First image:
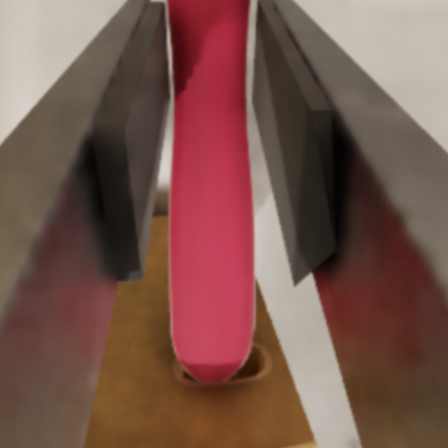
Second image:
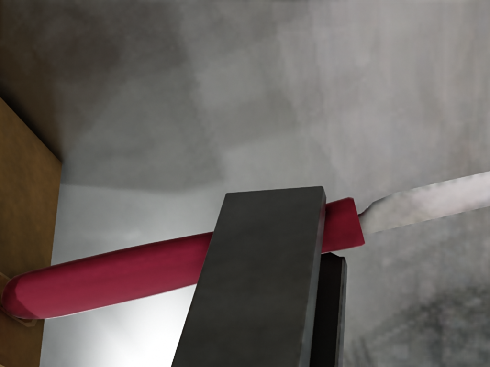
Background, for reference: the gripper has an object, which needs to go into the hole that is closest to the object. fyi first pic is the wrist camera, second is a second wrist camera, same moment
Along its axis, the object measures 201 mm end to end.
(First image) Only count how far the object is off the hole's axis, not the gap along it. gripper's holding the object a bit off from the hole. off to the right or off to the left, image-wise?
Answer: to the left
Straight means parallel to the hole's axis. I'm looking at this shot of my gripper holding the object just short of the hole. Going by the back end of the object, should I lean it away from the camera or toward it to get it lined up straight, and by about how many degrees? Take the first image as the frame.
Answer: Away from the camera, 2.8°
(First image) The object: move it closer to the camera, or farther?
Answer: Farther
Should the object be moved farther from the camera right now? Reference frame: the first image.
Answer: Yes
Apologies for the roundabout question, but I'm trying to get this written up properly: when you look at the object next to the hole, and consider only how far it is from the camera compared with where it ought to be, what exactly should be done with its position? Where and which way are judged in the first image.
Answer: Move it farther from the camera
